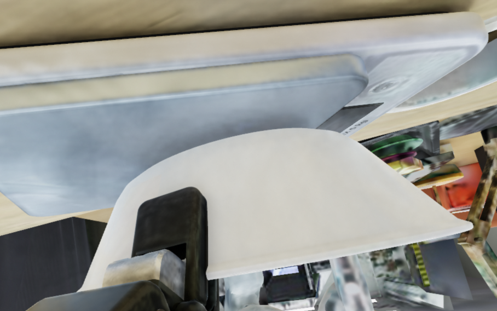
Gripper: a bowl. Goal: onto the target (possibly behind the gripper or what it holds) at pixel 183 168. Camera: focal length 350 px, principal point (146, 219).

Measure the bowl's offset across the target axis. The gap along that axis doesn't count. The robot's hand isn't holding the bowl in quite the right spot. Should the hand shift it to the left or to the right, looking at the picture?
It should shift it to the left.
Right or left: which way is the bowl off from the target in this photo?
It's off to the right.
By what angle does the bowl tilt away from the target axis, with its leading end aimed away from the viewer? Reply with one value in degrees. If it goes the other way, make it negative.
-1
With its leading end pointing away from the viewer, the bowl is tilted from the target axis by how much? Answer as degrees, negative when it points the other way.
-1
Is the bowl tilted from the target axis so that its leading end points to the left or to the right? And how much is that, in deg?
0°
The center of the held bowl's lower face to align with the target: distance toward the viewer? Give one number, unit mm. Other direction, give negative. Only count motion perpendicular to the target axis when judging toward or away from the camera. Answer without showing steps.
-8
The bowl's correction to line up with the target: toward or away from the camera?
Away
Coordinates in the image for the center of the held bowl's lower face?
(225, 167)
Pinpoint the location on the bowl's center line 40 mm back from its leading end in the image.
(244, 248)
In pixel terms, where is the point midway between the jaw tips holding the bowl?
(179, 208)
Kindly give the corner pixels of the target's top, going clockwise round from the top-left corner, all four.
(46, 111), (389, 73), (237, 190), (86, 212)
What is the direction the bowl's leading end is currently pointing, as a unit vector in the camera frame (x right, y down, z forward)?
[-0.18, -0.97, 0.15]
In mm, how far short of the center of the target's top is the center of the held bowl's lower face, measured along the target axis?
7 mm
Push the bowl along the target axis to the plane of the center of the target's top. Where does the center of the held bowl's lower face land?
(223, 153)
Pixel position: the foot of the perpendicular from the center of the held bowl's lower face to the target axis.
(186, 180)
